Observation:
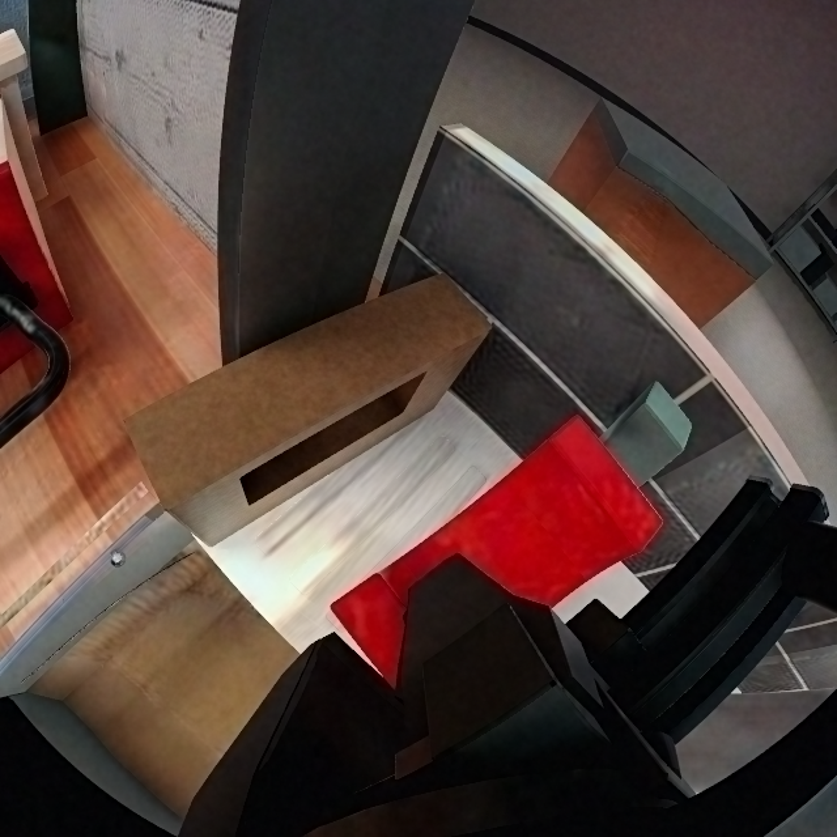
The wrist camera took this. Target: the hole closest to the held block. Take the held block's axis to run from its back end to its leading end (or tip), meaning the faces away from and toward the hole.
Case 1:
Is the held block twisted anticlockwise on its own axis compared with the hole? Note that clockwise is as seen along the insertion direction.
Yes
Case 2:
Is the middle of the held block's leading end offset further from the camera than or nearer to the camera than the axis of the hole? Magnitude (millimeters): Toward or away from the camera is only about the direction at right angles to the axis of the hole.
Nearer, 33 mm
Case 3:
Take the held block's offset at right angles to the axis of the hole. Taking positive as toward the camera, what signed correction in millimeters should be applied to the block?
-33 mm
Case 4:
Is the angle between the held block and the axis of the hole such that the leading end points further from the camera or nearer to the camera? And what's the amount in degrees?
Further, 4 deg
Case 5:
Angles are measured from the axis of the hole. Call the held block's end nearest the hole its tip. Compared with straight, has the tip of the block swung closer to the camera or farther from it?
farther
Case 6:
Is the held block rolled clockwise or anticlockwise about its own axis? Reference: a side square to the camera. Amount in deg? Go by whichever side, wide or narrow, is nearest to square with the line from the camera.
Clockwise, 18 deg
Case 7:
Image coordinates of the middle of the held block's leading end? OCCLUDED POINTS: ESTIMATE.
(454, 516)
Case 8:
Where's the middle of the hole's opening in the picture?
(335, 439)
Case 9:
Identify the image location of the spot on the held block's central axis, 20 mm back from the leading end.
(514, 590)
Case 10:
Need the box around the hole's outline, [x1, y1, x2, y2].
[238, 370, 428, 506]
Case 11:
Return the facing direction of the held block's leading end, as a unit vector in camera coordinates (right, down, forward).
[-0.61, -0.75, 0.25]
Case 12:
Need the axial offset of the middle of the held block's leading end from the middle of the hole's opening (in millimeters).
37 mm
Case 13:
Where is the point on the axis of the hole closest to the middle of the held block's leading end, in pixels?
(410, 541)
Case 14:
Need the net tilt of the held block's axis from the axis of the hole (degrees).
4 deg
